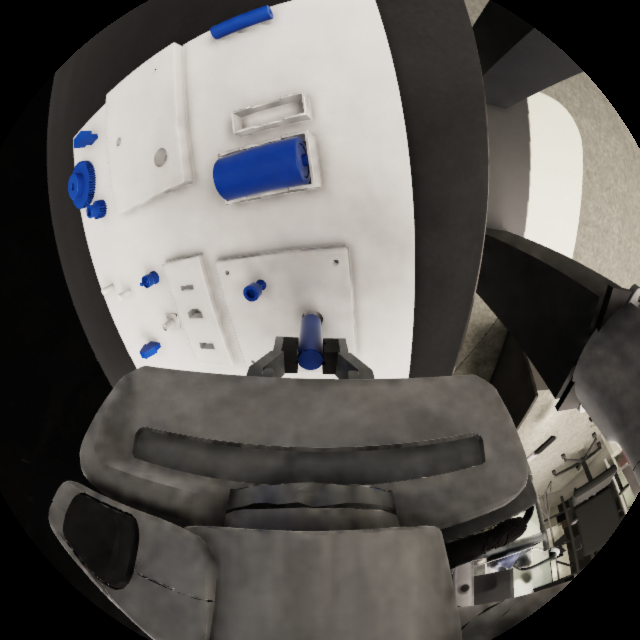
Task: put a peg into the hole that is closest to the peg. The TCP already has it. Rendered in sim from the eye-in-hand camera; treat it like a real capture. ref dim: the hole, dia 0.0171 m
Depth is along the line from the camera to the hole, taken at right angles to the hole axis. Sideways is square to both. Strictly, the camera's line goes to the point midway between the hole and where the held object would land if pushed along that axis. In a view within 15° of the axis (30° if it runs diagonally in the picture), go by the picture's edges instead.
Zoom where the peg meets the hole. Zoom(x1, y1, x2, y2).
zoom(260, 280, 360, 380)
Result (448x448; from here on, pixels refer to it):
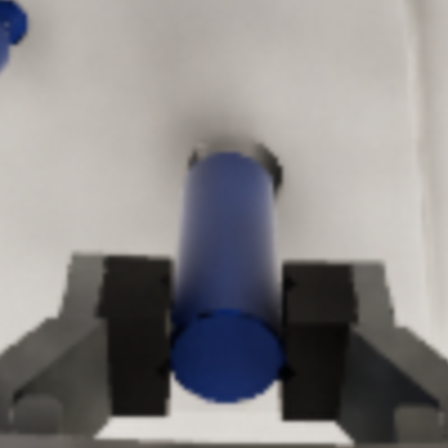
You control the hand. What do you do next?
Swing the peg's rear end 11° left and 6° away from the camera, pivoting on its leading end. Move the peg 0.05 cm toward the camera. Then push it straight in.
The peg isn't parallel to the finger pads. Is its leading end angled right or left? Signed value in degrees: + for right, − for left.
0
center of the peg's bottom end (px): (227, 192)
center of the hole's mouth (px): (234, 177)
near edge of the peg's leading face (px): (244, 153)
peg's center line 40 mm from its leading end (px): (226, 322)
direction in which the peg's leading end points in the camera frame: [-0.03, -0.46, 0.89]
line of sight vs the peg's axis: 28°
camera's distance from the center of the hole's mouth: 19.9 cm
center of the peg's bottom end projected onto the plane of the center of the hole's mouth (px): (233, 179)
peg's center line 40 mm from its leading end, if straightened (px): (165, 324)
